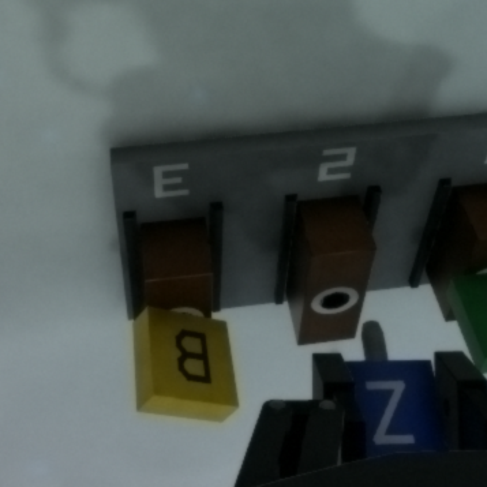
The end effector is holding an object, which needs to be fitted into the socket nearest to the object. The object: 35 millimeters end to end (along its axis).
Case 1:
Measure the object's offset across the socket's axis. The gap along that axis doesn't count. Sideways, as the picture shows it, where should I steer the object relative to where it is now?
Further left

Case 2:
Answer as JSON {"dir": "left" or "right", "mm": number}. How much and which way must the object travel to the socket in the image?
{"dir": "left", "mm": 7.8}

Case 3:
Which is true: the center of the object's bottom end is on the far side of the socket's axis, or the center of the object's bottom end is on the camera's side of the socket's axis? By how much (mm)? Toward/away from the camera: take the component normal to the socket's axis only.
Camera's side, 7.3 mm

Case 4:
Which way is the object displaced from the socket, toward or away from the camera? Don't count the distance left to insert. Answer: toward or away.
toward

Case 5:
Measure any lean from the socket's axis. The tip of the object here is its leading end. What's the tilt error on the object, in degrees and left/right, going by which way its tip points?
8° right

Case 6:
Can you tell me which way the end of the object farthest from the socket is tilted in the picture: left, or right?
Left

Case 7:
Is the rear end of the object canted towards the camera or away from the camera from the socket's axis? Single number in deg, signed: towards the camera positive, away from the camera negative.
-4
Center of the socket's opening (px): (334, 300)
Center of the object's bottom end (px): (370, 323)
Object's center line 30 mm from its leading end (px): (391, 449)
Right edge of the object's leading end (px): (380, 322)
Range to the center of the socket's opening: 23.6 cm
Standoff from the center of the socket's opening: 12.6 mm
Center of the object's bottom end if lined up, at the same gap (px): (346, 343)
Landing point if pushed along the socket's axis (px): (357, 280)
